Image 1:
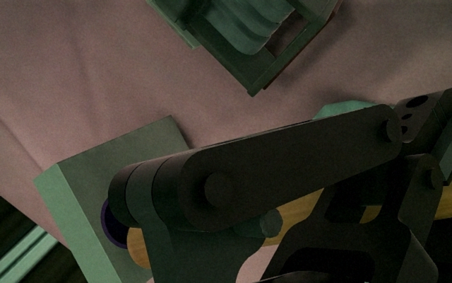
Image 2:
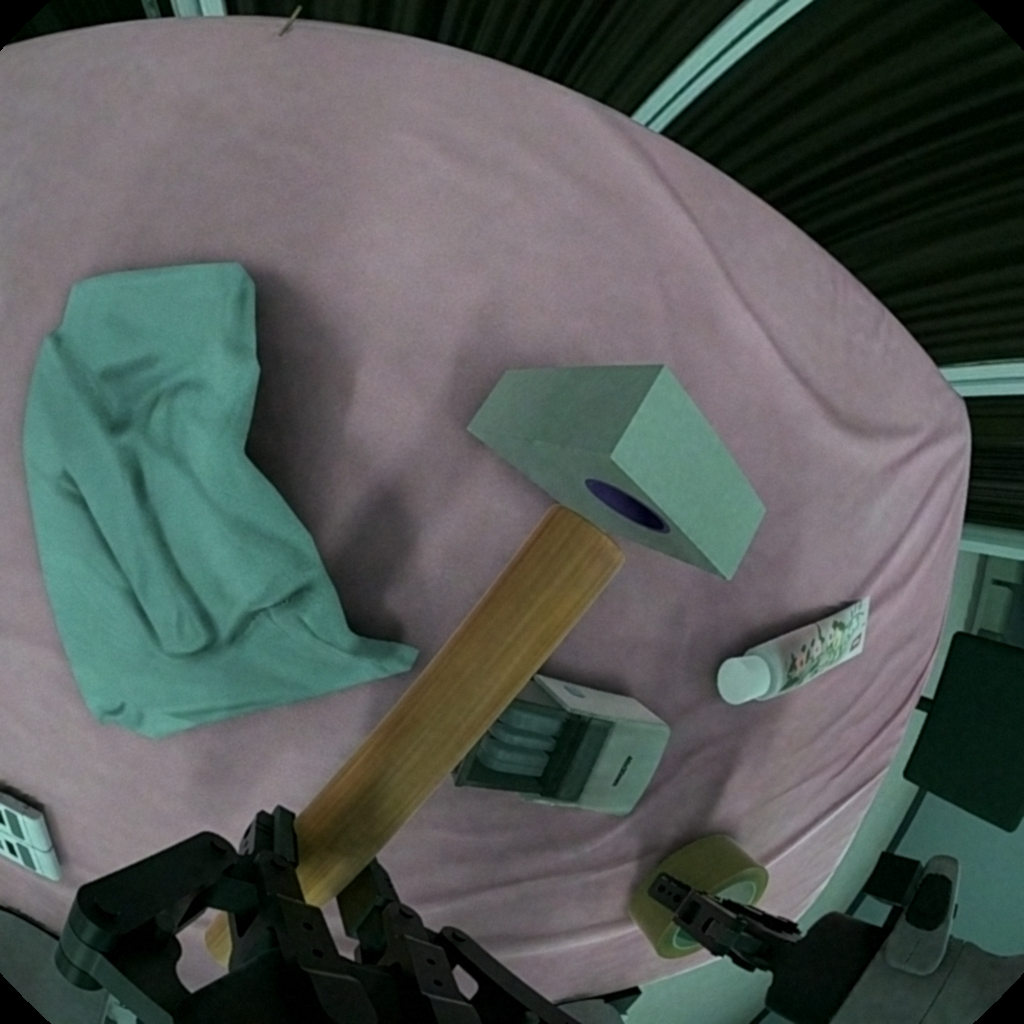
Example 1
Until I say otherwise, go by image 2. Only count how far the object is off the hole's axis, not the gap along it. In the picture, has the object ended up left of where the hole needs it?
Yes

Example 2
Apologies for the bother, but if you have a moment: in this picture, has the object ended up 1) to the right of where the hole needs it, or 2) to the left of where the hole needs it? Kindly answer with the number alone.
2

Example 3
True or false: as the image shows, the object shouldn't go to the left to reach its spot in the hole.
True

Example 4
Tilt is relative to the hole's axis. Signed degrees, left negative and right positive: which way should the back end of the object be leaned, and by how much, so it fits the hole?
+6°

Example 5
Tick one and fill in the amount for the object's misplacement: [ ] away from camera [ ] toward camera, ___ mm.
Toward camera, 14 mm
